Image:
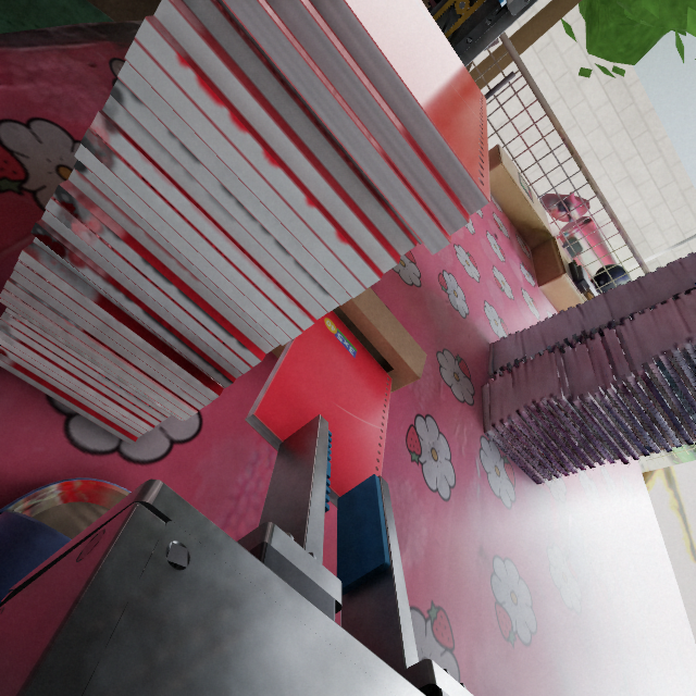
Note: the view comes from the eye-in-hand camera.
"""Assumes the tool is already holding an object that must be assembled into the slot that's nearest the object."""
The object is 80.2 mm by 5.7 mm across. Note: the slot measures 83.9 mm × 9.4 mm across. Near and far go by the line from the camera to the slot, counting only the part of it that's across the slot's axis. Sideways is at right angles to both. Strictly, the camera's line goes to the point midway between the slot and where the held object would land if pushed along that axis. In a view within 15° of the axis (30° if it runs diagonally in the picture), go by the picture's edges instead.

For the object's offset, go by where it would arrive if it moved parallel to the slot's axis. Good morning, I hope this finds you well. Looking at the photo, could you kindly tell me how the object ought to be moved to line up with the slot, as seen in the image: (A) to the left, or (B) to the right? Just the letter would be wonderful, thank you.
A
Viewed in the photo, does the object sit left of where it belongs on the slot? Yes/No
No
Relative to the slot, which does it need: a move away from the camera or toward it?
toward
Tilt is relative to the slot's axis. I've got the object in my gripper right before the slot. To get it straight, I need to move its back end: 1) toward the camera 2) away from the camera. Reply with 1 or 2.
2
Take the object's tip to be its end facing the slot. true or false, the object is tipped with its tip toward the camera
false
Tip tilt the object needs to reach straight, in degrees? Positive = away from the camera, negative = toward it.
-9°
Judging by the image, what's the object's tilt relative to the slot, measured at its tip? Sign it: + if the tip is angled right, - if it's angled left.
-5°
